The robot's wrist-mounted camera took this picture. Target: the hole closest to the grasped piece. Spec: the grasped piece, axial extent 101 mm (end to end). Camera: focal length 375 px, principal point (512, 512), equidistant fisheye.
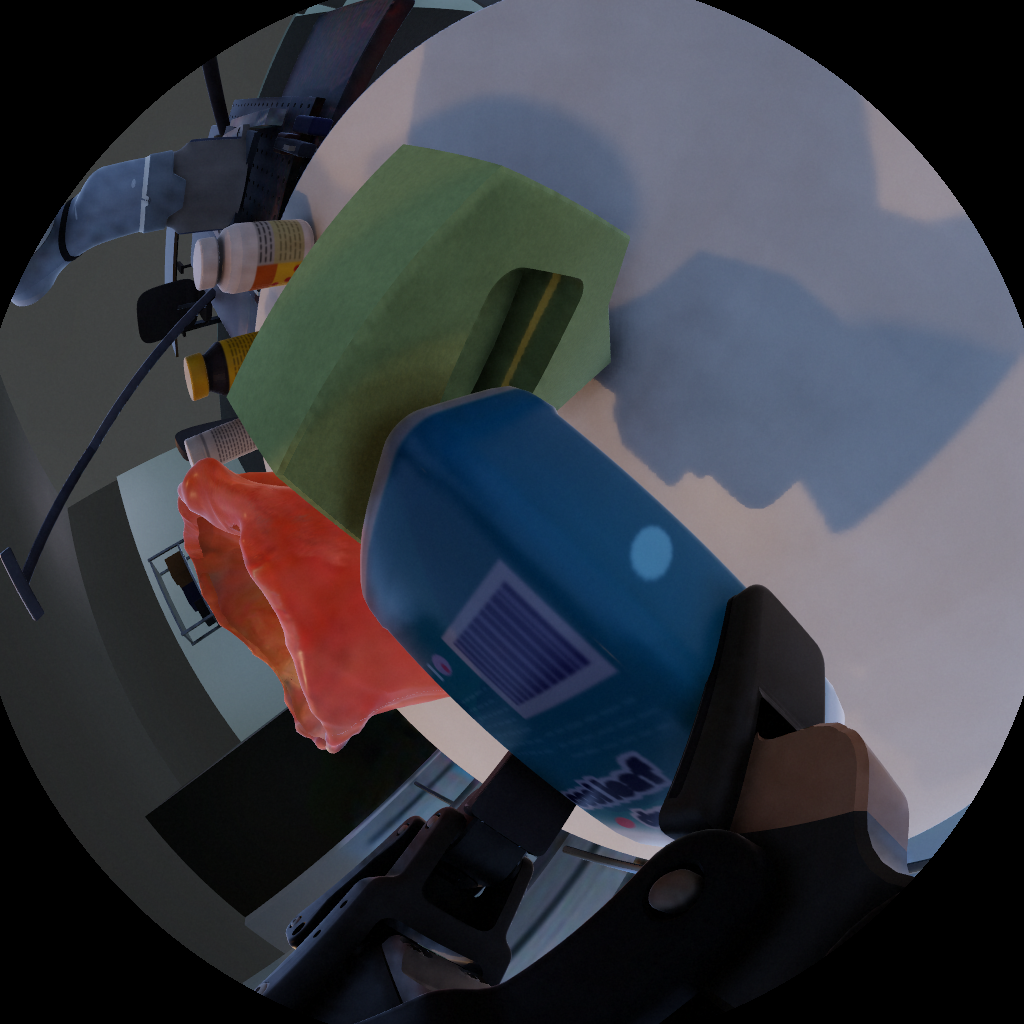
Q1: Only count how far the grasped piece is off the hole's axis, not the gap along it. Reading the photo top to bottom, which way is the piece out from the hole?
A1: Toward the bottom
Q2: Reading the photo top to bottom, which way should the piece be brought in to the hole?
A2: Toward the top
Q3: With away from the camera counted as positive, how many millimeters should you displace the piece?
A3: 11.4 mm
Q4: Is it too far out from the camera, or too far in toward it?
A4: Too far in toward the camera, 11.4 mm.
